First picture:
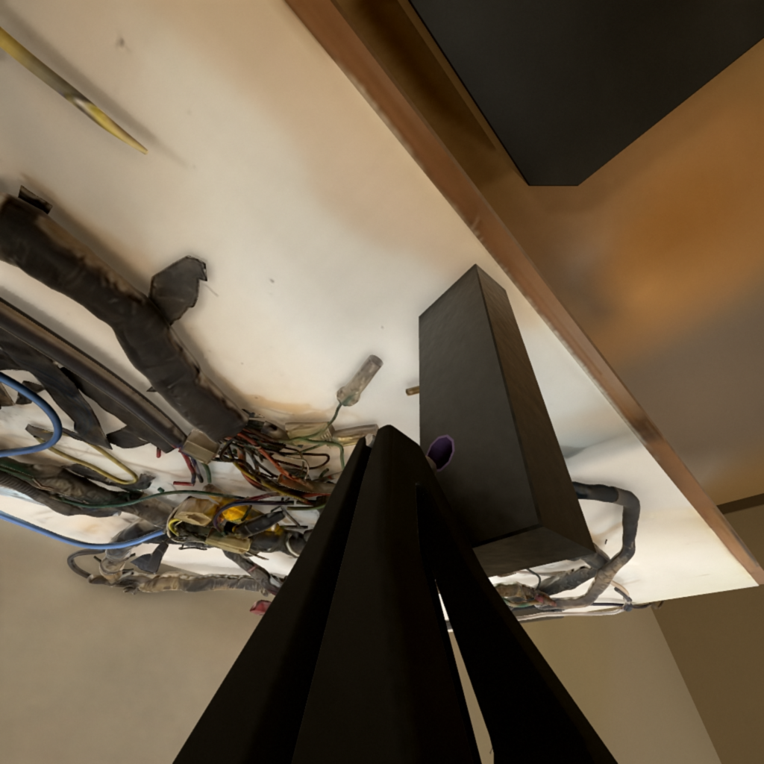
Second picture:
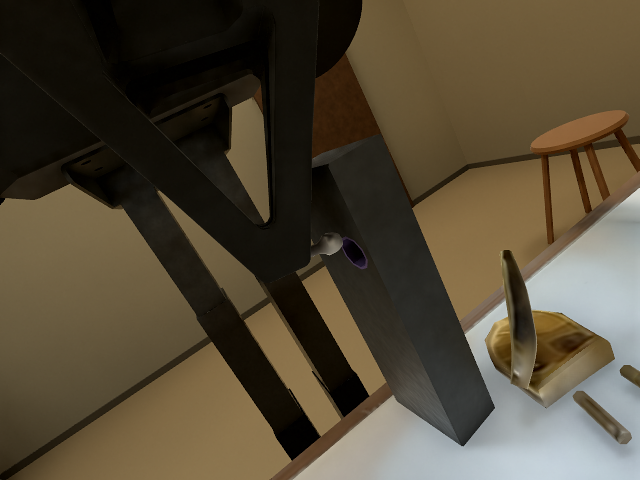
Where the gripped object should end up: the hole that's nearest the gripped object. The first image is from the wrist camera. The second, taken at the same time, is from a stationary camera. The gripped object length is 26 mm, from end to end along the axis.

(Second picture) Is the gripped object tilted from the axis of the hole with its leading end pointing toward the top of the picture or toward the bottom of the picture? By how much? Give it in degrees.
11° down
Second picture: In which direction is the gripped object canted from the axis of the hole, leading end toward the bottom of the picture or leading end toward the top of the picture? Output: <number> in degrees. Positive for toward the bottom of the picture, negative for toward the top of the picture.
11
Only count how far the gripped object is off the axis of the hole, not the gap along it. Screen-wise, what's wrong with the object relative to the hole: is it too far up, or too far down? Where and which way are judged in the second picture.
It's too far up on the screen.
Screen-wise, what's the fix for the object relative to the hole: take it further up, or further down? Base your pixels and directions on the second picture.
Take it further down on the screen.
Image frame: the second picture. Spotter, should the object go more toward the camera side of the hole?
No
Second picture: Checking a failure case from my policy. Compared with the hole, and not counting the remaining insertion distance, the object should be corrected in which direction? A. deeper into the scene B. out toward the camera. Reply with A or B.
A
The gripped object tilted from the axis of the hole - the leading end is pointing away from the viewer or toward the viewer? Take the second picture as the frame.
Toward
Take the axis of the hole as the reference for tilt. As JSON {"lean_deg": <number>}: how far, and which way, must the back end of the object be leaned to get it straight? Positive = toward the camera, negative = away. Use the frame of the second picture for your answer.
{"lean_deg": 6}
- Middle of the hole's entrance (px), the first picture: [439, 453]
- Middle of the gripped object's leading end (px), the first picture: [431, 471]
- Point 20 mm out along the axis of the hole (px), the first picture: [388, 425]
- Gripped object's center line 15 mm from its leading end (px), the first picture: [397, 454]
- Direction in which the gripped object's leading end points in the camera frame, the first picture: [0.68, 0.44, 0.58]
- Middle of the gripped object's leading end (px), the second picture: [339, 239]
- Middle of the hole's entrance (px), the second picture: [353, 253]
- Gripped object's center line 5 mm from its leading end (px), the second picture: [325, 245]
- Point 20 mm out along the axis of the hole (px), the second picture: [303, 290]
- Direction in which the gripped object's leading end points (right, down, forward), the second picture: [0.88, -0.38, 0.26]
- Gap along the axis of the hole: 2.7 mm
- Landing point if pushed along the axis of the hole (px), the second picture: [346, 234]
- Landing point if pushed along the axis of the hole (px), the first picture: [438, 474]
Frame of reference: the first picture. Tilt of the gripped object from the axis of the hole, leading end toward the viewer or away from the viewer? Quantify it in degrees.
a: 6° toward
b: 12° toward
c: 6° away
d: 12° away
d
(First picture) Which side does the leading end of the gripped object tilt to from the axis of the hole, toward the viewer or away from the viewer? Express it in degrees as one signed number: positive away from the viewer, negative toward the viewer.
12
